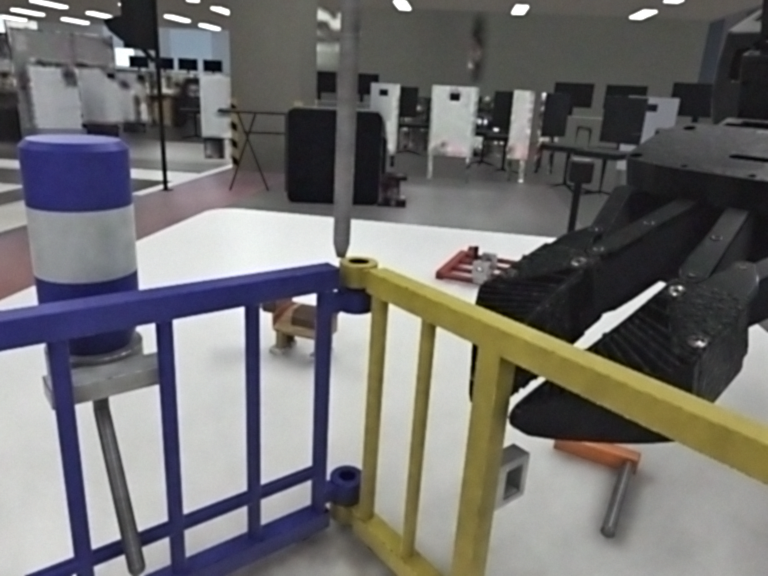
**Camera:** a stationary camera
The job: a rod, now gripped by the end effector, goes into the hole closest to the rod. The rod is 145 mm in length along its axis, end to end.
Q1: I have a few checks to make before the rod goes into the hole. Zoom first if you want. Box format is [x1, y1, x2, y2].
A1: [290, 170, 410, 290]
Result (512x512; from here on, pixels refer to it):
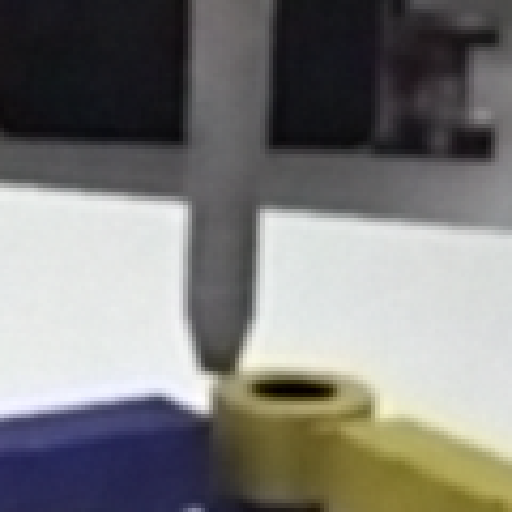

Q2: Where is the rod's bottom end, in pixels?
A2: [217, 369]

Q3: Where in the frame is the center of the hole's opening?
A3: [293, 389]

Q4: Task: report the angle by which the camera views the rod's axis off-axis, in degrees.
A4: 68

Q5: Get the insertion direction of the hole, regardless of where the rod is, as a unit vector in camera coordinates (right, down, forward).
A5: [-0.06, 0.95, 0.32]

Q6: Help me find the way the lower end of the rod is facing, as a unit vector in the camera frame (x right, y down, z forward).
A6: [-0.07, 0.90, 0.42]

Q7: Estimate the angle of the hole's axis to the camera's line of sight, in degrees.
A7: 74

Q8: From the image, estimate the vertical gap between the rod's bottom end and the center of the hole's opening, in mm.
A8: 1.9

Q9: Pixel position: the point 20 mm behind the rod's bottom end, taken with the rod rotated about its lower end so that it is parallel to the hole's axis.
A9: [227, 127]

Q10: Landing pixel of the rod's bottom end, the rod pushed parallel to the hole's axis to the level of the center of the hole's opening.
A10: [216, 392]

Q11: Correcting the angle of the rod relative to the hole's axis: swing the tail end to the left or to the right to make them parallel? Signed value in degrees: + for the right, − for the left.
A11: 0

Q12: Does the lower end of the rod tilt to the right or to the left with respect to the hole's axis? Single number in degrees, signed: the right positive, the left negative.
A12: 0

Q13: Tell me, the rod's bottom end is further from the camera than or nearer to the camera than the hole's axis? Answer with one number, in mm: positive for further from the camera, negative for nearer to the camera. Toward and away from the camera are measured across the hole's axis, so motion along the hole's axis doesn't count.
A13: -1.9
